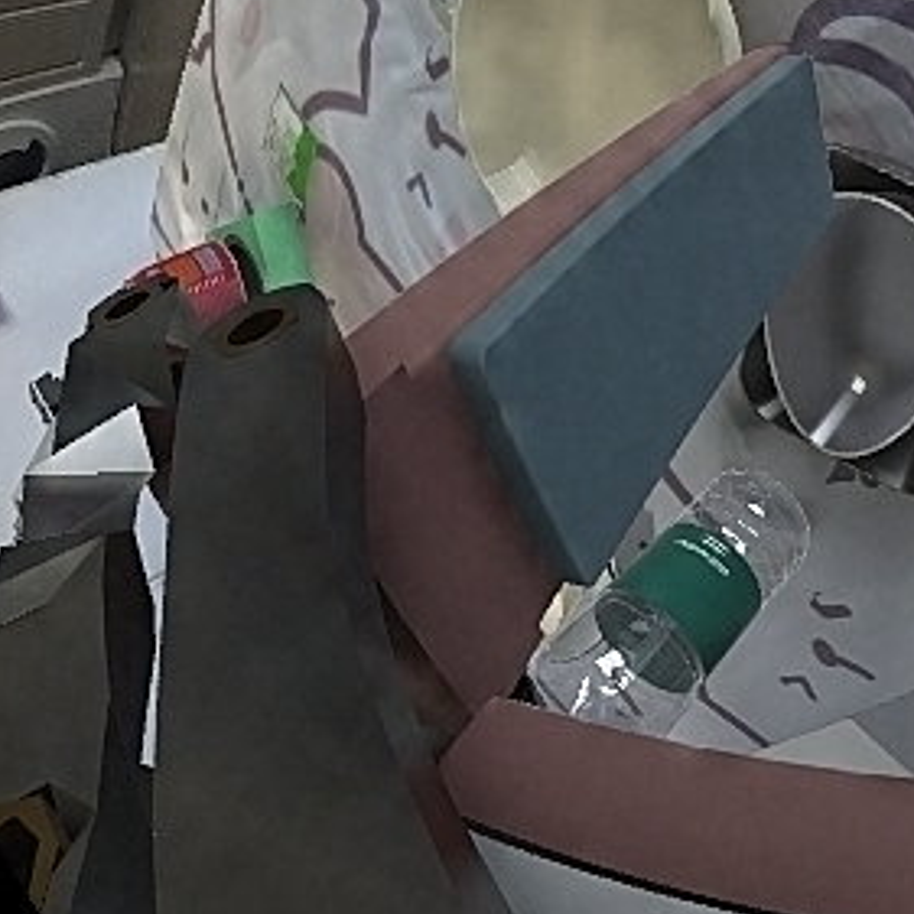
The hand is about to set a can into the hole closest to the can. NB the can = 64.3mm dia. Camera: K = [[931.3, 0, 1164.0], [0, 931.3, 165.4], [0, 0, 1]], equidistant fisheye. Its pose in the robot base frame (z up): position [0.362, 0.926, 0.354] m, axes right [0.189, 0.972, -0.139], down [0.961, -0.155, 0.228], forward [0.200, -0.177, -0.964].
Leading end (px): (227,280)
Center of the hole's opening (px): (244,285)
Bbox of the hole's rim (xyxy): [226, 243, 264, 327]
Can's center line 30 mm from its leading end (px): (197,293)
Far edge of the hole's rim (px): (231,291)
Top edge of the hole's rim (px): (231,244)
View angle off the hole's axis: 67.4°
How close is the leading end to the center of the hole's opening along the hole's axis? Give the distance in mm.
Unclear from this far: about 0 to 57 mm. A closer look would help.
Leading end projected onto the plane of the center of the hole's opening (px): (239,275)
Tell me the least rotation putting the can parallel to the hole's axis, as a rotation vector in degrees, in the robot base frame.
[1, -1, 0]
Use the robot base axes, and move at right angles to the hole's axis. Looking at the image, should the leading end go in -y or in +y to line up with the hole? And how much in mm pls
Unclear from this view: probably between 3 mm -y and 28 mm +y. A closer look or another angle would help.
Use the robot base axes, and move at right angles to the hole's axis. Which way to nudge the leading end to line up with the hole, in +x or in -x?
+x
